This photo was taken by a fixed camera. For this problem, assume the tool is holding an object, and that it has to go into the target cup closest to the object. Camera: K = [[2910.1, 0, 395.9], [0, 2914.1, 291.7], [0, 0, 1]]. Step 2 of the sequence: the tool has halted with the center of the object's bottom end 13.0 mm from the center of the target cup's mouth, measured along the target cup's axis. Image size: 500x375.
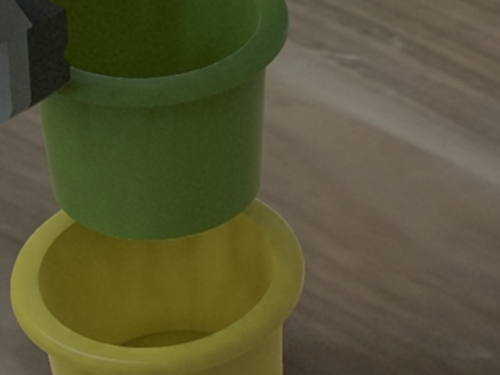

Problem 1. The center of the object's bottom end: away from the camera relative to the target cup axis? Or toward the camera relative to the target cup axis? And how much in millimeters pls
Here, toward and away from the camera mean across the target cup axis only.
9.5 mm away
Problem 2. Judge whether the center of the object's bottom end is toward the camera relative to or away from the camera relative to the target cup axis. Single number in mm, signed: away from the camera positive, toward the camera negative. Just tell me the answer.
+9.5
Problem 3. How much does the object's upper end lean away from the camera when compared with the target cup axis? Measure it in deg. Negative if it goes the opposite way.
+3
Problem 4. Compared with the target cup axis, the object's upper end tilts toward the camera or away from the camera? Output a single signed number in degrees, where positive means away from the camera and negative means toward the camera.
+3
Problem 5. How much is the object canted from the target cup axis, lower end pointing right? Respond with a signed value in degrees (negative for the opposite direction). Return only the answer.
-2
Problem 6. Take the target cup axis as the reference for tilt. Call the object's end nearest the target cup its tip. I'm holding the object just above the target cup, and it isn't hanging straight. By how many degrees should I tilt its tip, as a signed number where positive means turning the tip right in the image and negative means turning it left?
2°
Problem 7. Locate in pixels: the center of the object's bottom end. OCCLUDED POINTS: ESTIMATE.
(157, 179)
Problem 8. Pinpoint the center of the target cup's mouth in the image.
(156, 267)
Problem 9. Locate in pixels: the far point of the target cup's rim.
(147, 193)
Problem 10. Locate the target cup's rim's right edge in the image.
(275, 252)
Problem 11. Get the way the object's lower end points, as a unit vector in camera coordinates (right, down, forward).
[0.01, 0.79, 0.61]
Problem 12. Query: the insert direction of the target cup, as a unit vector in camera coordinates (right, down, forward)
[0.04, 0.76, 0.65]
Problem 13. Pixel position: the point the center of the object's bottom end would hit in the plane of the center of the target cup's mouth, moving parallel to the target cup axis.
(164, 233)
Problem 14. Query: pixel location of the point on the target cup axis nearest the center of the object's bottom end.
(149, 212)
